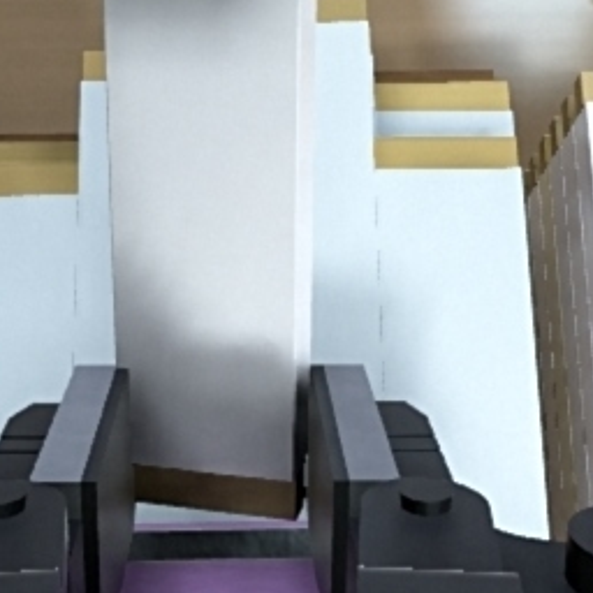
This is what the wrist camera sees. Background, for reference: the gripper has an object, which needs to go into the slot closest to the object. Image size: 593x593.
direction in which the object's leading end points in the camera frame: [-0.01, 0.95, 0.31]
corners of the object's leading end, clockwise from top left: (138, 485), (304, 504), (297, 522), (125, 502)
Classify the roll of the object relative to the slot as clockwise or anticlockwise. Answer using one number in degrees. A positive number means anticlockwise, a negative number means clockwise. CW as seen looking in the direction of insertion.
-14
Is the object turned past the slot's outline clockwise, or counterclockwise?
clockwise
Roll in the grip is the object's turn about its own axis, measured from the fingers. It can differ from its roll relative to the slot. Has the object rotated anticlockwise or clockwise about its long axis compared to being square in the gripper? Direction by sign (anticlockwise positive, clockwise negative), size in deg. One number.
-15
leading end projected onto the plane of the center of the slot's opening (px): (216, 544)
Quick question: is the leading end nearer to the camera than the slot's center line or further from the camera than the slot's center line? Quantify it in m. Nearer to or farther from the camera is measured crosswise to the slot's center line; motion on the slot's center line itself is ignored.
0.000 m
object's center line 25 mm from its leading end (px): (213, 320)
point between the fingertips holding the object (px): (220, 457)
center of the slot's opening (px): (217, 543)
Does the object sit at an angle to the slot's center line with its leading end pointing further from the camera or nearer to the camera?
further
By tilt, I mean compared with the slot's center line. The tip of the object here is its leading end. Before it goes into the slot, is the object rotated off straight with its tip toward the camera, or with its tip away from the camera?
It's rotated with its tip away from the camera.
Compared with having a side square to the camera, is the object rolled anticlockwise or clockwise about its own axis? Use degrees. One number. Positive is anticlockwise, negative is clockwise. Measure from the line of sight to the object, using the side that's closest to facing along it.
-16
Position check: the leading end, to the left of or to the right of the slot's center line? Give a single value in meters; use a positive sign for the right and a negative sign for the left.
0.000
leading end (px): (215, 503)
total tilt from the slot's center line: 13 deg
